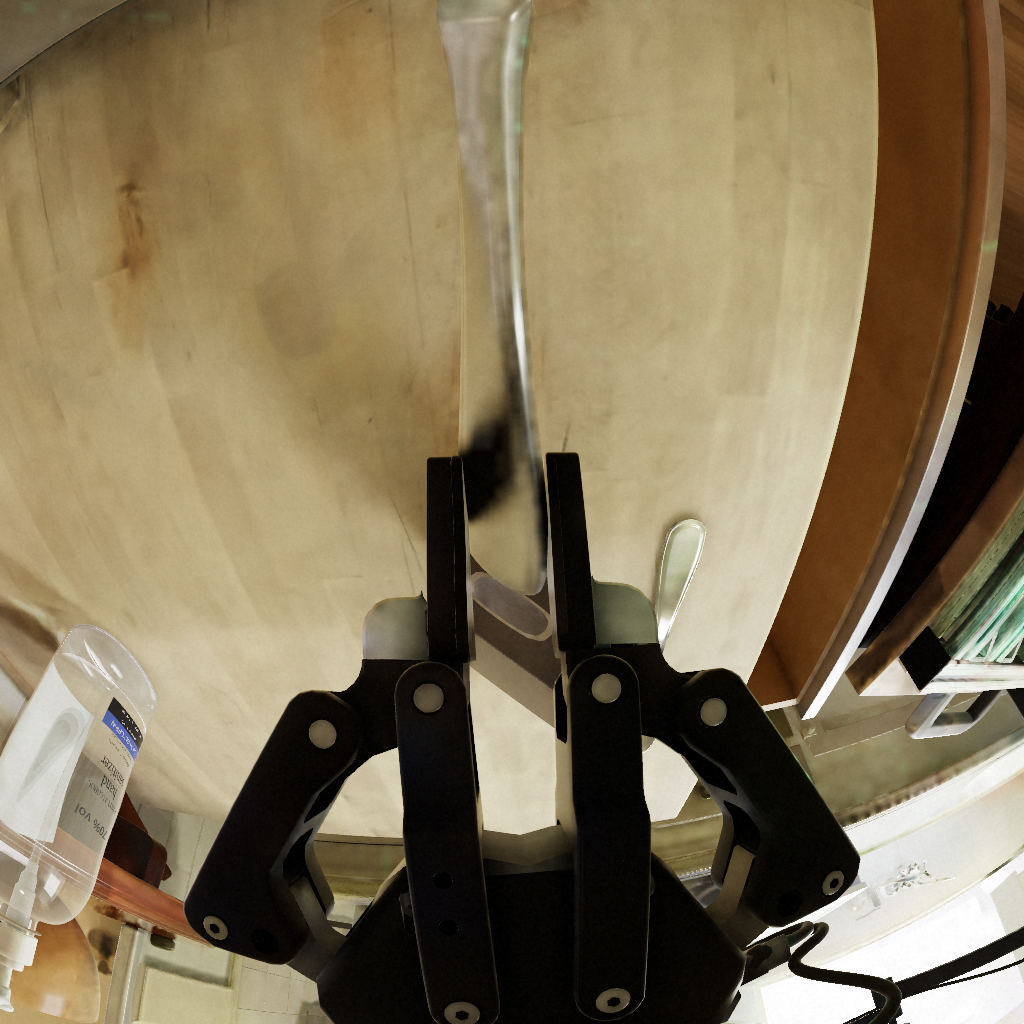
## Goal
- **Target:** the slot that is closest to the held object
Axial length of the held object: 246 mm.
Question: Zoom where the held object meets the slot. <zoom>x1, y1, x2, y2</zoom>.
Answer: <zoom>290, 300, 770, 780</zoom>
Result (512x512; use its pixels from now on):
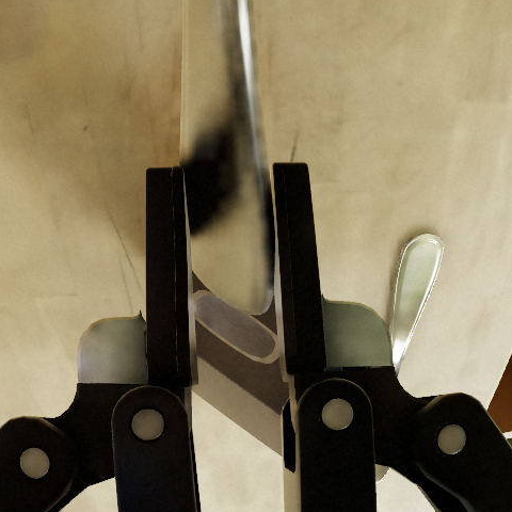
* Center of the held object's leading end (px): (229,297)
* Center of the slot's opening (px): (233,325)
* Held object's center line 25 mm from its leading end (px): (226,239)
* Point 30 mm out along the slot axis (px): (228,275)
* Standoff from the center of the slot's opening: 29.6 mm
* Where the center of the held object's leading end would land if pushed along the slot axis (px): (234,343)
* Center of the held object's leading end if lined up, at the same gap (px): (228,275)
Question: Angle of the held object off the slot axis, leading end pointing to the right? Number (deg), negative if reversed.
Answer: -1
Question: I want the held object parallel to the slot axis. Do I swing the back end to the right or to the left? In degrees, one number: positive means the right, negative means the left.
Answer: -1
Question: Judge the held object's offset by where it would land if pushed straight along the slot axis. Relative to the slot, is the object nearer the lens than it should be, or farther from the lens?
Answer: Nearer
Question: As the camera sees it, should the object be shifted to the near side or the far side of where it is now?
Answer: the far side
